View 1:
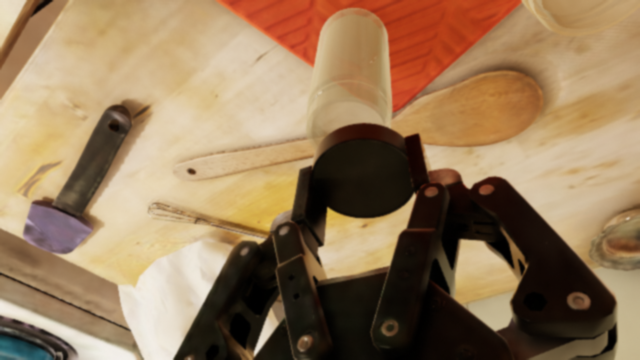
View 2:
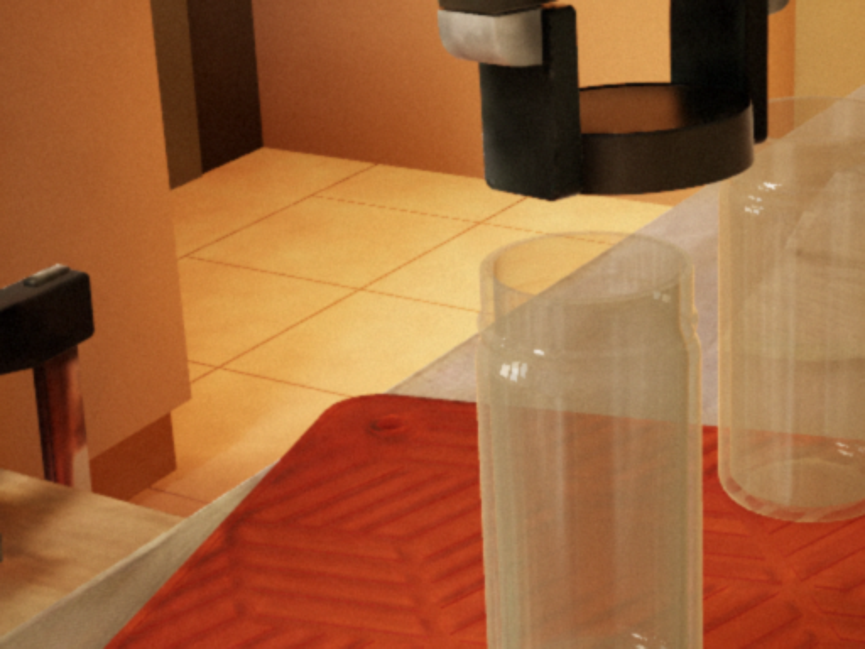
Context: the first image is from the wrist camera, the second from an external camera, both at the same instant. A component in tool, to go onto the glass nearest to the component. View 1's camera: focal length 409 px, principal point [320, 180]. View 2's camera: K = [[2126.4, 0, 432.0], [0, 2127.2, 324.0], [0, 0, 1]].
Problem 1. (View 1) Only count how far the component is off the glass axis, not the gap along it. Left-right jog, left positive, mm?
9 mm
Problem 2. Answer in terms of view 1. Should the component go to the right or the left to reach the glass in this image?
The left
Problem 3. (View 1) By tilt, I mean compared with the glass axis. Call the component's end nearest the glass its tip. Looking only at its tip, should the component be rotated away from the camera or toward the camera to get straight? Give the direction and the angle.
Toward the camera, 4°
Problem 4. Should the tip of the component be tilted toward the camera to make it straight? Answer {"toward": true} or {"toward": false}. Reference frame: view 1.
{"toward": true}
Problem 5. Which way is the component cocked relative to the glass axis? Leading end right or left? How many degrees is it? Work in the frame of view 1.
0 degrees
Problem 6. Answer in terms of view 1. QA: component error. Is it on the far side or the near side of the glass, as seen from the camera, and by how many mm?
Far side, 3 mm
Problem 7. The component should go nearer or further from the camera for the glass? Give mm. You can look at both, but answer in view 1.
Nearer, 3 mm.
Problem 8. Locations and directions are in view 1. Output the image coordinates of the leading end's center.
[363, 165]
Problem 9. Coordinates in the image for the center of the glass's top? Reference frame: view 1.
[347, 132]
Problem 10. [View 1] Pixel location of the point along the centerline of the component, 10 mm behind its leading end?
[363, 179]
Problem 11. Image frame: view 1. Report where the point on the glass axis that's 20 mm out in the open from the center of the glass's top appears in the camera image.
[346, 158]
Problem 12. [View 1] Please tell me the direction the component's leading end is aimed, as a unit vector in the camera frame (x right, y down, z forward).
[0.09, -0.66, 0.75]
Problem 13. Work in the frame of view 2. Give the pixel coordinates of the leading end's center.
[629, 165]
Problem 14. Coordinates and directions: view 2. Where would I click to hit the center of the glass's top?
[586, 265]
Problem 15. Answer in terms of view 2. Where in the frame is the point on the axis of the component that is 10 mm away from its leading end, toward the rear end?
[627, 117]
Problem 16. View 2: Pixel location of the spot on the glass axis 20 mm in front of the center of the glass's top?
[584, 173]
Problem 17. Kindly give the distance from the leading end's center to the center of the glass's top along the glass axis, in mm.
21 mm
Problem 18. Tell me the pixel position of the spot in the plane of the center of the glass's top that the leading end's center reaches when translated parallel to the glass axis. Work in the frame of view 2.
[631, 264]
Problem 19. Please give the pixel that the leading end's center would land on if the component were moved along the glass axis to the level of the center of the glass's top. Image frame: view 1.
[364, 138]
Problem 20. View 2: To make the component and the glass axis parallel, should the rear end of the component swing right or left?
right
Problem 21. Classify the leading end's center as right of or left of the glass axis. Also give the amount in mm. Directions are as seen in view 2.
right, 9 mm
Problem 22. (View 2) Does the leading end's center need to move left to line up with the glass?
yes
